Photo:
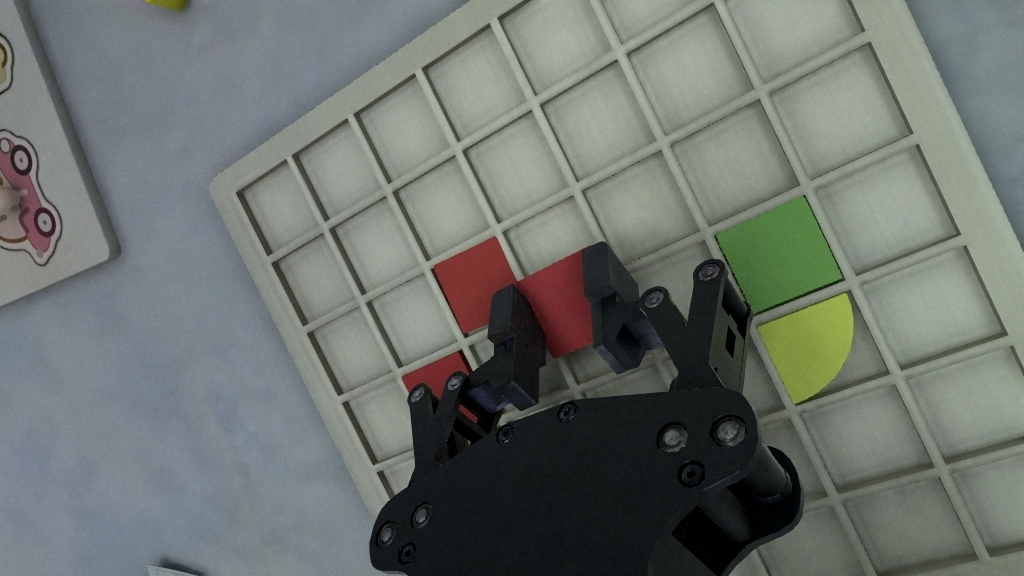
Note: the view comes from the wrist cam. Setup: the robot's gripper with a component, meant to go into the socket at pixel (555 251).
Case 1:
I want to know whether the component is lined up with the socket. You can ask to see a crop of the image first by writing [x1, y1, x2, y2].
[410, 130, 740, 460]
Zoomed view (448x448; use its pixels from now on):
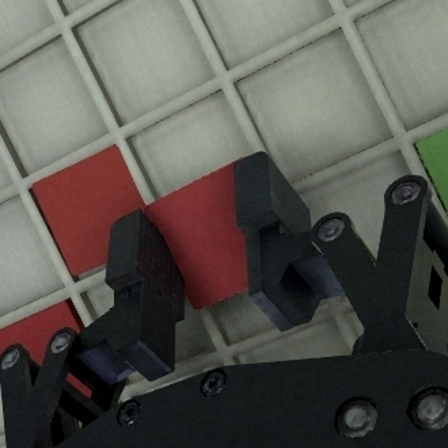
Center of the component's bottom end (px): (222, 233)
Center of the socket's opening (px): (197, 165)
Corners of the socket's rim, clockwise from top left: (124, 138), (222, 87), (273, 192), (173, 238)
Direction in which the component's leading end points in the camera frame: [0.37, -0.22, 0.91]
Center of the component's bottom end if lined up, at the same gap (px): (180, 173)
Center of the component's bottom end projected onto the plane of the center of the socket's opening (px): (235, 220)
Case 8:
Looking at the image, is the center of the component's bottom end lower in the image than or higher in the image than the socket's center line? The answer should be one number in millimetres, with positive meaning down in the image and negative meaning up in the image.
+13
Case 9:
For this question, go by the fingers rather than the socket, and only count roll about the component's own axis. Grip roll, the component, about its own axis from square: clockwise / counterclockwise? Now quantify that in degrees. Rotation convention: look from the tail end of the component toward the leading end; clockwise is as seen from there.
Counterclockwise, 0.9°
